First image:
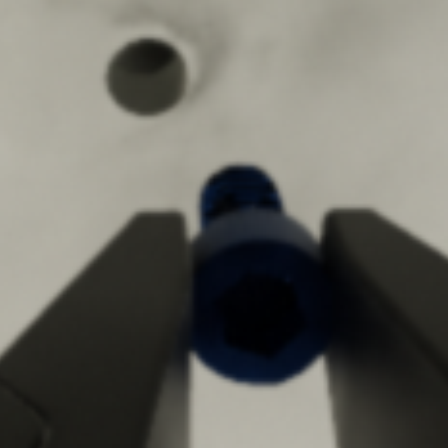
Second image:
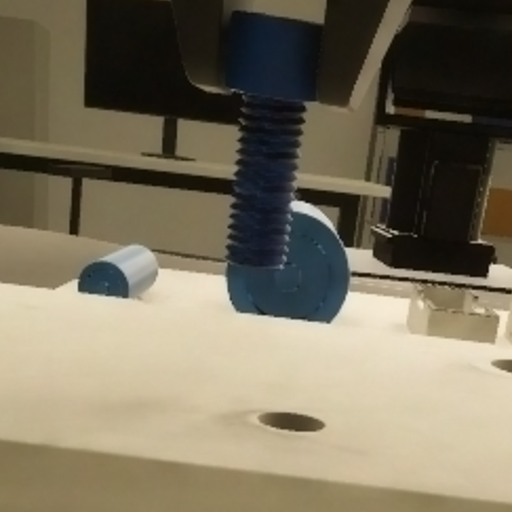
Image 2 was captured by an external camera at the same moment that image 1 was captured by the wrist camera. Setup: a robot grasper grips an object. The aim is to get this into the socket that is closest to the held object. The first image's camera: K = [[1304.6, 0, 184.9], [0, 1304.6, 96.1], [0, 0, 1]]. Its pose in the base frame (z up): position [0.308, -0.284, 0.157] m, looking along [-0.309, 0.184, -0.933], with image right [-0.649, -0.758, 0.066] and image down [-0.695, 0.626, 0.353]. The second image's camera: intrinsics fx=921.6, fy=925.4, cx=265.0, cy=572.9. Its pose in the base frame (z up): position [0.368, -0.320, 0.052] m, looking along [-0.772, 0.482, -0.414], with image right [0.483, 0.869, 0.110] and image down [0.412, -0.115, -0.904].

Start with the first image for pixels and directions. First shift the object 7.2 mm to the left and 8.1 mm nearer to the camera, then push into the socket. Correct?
Not yet. Swing the object's rear end 7° further from the camera, pivoting on its leading end. Then make that move, and slide it straight in.
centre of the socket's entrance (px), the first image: [147, 77]
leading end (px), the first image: [239, 201]
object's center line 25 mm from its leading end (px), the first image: [257, 299]
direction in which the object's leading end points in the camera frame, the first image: [-0.02, -0.24, 0.97]
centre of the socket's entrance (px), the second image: [291, 420]
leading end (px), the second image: [254, 263]
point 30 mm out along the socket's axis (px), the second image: [322, 175]
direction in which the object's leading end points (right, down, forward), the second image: [-0.13, 0.84, 0.52]
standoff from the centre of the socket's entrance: 18.3 mm
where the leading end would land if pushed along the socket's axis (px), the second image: [241, 399]
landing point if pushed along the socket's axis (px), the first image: [222, 132]
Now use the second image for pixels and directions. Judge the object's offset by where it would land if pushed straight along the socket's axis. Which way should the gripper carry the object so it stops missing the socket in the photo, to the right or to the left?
It should carry it to the right.
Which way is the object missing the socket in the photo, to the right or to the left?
It's missing it to the left.
